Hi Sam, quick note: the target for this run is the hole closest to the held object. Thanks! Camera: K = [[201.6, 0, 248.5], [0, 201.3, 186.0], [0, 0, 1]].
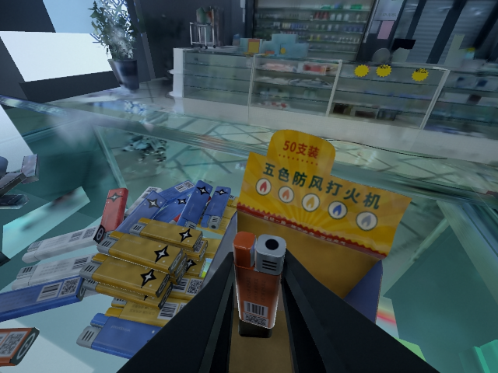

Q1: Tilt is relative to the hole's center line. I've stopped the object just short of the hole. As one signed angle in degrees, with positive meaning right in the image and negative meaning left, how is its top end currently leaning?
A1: -4°
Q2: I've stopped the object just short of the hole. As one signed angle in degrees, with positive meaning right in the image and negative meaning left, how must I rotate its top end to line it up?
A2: 4°
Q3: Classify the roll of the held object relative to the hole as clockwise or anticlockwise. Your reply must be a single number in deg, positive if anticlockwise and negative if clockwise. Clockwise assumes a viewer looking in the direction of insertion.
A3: -13
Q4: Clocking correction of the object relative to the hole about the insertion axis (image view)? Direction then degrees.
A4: CCW 13 deg
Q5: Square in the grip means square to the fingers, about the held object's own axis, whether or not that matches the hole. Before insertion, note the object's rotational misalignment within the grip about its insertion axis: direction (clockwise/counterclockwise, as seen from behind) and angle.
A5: Clockwise, 15°
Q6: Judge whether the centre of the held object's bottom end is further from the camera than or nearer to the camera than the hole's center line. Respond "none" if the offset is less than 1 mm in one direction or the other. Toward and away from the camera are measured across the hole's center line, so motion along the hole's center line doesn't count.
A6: none
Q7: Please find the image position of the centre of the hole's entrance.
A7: (255, 327)
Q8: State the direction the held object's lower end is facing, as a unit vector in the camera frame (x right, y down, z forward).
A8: [0.02, 0.80, 0.60]
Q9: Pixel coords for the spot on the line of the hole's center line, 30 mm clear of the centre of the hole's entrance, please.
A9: (258, 310)
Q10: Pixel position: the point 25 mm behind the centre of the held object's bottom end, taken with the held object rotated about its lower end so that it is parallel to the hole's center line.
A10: (260, 299)
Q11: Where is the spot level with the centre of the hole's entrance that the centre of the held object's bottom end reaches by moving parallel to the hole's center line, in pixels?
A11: (255, 326)
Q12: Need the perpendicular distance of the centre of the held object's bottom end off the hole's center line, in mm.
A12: 0.3
